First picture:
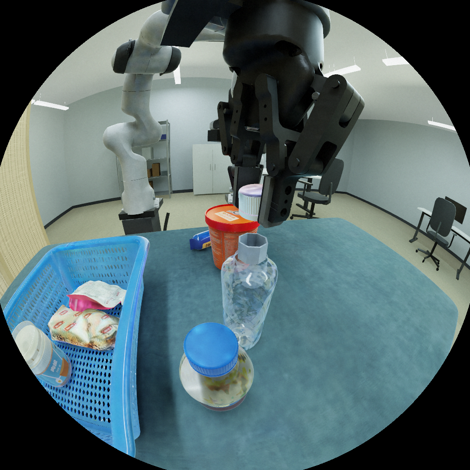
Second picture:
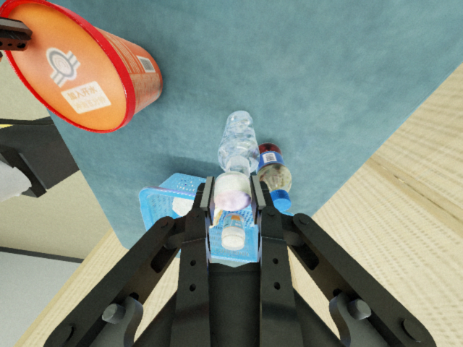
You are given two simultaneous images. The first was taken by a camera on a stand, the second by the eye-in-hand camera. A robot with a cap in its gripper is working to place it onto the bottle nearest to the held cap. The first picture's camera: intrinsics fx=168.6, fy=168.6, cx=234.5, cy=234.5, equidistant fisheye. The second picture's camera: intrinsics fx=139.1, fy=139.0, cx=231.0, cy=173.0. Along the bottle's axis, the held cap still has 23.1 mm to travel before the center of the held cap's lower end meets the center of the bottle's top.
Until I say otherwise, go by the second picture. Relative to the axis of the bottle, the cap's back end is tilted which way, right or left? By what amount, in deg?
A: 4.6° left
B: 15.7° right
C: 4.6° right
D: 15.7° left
C
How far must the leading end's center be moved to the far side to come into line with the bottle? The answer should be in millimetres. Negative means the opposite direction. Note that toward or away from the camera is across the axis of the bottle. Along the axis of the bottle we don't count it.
5.9
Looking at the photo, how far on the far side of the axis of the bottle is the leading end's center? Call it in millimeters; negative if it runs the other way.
-5.9
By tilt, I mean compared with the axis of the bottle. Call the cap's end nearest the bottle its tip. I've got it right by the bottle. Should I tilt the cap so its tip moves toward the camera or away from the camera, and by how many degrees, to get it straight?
Tip away from the camera, 7.5°
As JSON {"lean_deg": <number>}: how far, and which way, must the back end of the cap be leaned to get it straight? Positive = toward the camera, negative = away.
{"lean_deg": 7.5}
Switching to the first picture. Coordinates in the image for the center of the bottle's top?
[253, 239]
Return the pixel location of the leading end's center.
[257, 211]
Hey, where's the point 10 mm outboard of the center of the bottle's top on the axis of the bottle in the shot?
[254, 229]
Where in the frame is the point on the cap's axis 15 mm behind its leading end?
[258, 195]
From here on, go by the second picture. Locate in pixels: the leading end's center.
[232, 183]
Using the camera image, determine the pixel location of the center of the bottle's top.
[238, 173]
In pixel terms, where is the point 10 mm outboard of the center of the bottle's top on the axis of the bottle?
[237, 179]
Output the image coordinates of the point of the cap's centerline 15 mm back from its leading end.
[232, 197]
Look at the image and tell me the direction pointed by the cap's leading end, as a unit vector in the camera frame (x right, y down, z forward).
[-0.02, -0.70, 0.71]
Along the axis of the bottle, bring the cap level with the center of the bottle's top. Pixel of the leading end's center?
[233, 169]
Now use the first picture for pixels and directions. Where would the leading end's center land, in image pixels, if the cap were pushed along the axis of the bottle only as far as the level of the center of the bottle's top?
[255, 235]
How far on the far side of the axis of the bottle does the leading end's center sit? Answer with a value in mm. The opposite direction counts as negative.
7.6
